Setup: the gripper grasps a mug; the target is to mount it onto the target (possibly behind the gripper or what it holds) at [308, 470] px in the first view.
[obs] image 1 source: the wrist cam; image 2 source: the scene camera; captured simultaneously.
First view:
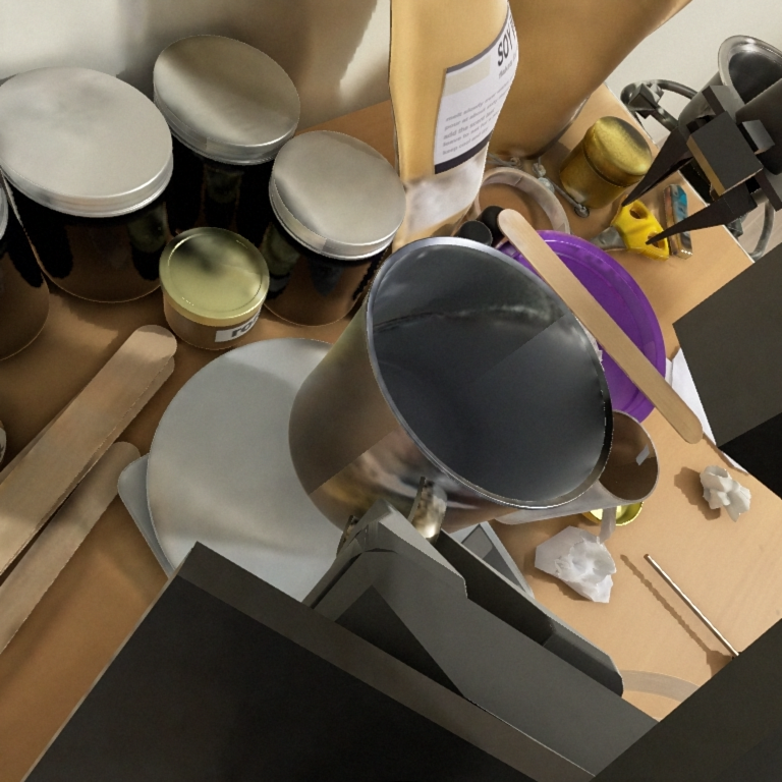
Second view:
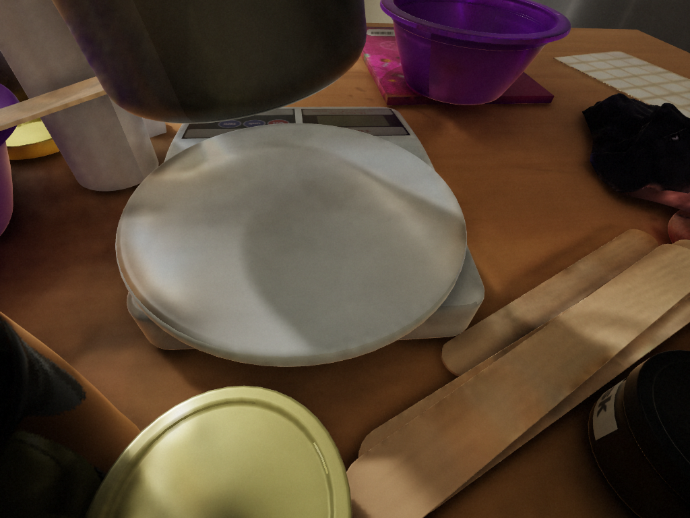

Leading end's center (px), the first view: (382, 446)
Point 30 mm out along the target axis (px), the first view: (322, 458)
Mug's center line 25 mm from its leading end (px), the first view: (409, 426)
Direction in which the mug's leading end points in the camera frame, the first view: [-0.47, 0.42, 0.78]
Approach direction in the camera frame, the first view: [-0.36, 0.33, 0.87]
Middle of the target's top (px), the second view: (299, 201)
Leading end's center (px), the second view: (243, 65)
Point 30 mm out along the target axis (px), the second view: (296, 142)
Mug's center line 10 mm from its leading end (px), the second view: (233, 35)
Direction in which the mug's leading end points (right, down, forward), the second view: [0.11, 0.65, 0.75]
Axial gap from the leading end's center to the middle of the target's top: 54.5 mm
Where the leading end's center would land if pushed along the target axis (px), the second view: (260, 186)
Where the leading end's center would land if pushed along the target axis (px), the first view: (348, 470)
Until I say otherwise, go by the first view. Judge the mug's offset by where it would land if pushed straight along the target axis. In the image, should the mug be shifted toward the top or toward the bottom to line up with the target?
Toward the bottom
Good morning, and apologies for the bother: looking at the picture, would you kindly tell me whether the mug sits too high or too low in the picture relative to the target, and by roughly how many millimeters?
Too high, by 1.9 mm
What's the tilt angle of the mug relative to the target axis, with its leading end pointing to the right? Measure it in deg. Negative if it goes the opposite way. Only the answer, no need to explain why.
-7.1
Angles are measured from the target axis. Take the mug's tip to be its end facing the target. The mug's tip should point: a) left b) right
b
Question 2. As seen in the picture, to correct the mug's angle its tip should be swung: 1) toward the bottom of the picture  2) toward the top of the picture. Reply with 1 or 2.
2
